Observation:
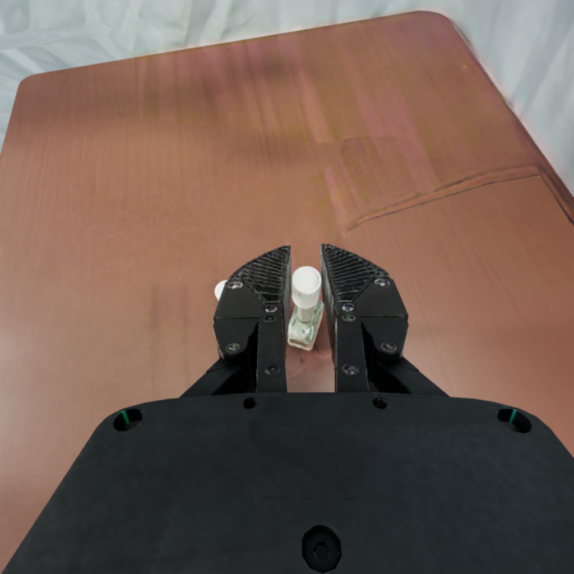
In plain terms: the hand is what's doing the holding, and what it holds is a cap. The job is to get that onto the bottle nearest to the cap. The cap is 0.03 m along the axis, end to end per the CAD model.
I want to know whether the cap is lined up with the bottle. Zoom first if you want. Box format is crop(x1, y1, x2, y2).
crop(270, 250, 370, 350)
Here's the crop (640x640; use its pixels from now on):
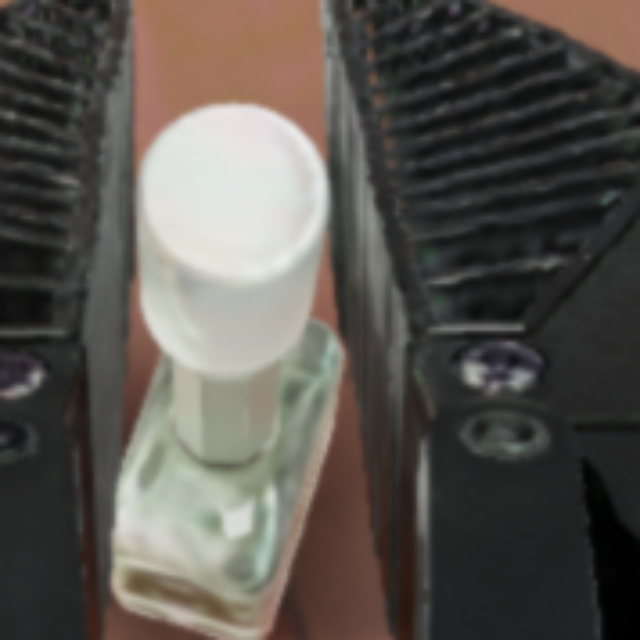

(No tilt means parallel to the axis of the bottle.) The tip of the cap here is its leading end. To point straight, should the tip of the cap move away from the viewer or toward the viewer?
toward

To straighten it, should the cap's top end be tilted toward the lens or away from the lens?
Away from the lens, 7 degrees.

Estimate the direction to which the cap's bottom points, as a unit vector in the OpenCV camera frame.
[0.04, 0.30, 0.95]

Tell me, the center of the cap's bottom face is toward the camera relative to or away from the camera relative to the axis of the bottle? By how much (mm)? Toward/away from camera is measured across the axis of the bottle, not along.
5.6 mm toward

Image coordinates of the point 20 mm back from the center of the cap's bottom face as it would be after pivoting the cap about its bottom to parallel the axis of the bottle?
[227, 200]

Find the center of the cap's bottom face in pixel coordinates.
[226, 292]

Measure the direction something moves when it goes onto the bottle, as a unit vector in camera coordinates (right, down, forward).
[0.05, 0.42, 0.91]

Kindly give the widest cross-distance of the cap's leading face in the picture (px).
172

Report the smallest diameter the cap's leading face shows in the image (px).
164

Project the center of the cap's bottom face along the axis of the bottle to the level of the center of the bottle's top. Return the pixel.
[225, 380]

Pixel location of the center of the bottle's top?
[226, 330]

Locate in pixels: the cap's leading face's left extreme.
[140, 291]

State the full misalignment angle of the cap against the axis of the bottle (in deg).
7
